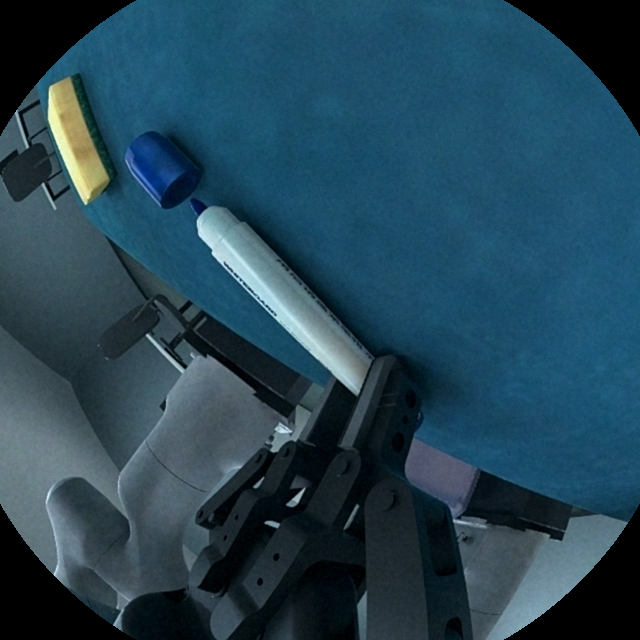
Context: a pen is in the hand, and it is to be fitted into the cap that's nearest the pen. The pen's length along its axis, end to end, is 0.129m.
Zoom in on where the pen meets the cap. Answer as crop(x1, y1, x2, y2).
crop(150, 160, 260, 270)
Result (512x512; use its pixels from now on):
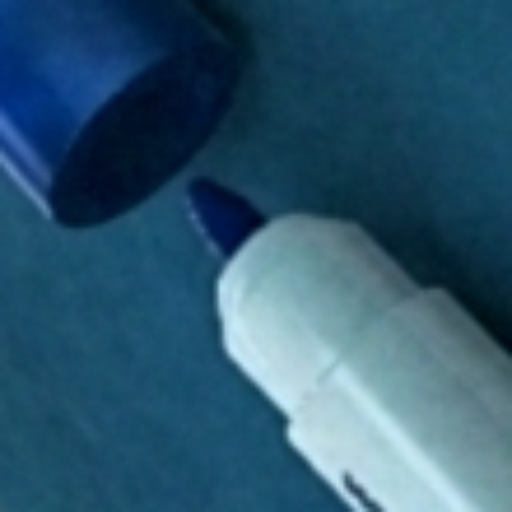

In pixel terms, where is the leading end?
[195, 186]

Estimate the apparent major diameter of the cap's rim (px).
177

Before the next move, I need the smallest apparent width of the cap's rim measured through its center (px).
72

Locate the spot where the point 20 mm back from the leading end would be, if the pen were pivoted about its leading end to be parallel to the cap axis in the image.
[363, 364]

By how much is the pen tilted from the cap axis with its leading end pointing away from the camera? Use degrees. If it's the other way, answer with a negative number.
1

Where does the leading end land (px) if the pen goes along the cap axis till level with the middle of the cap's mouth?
[141, 129]

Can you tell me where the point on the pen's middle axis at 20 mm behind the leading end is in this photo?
[364, 362]

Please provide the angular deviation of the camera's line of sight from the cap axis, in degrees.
63

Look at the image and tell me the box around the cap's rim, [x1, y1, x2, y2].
[78, 72, 216, 205]

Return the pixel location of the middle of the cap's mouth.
[148, 139]

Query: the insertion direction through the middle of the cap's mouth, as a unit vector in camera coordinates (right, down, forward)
[-0.66, -0.69, -0.28]

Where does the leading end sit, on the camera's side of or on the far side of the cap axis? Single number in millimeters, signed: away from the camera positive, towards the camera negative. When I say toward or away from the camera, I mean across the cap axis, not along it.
-2.3

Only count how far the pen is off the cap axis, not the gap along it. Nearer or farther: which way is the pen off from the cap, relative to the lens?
Nearer

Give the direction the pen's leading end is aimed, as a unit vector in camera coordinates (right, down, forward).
[-0.67, -0.69, -0.26]
